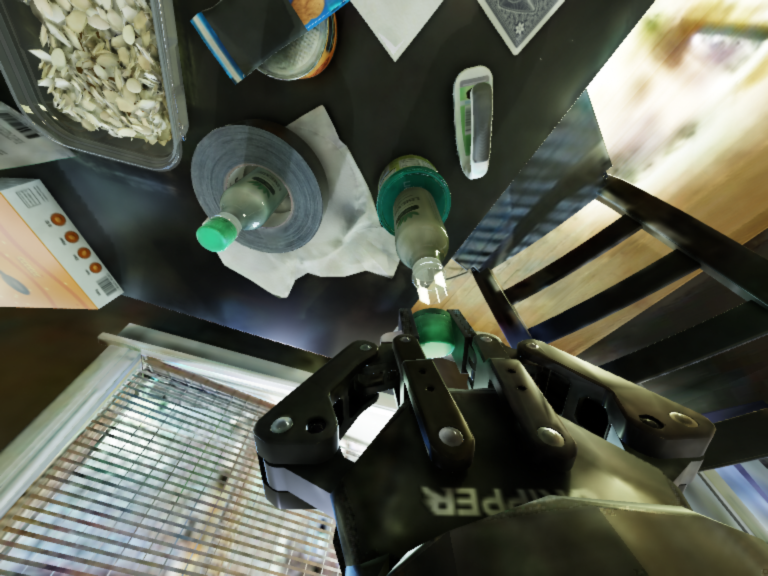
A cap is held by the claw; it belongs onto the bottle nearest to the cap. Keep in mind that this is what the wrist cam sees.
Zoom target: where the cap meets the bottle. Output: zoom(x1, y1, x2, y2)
zoom(370, 240, 500, 370)
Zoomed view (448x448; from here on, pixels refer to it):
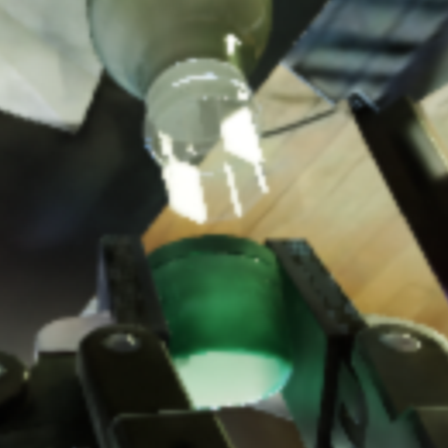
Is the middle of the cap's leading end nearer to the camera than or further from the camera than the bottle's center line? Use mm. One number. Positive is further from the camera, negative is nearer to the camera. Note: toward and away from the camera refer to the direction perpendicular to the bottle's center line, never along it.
-2.4
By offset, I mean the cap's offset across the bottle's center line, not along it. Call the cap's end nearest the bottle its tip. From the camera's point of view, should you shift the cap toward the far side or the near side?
The far side
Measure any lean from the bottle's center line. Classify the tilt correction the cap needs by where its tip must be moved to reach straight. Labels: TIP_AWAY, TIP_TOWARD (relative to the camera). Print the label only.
TIP_AWAY
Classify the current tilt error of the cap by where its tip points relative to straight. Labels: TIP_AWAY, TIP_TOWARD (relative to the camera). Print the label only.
TIP_TOWARD
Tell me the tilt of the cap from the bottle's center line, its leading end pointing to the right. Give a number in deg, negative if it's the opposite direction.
3
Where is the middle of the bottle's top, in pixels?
(216, 185)
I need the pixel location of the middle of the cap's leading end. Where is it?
(205, 271)
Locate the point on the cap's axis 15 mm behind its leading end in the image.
(214, 349)
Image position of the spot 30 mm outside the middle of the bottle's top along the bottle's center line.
(239, 295)
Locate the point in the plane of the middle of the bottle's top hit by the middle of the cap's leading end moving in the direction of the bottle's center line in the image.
(189, 181)
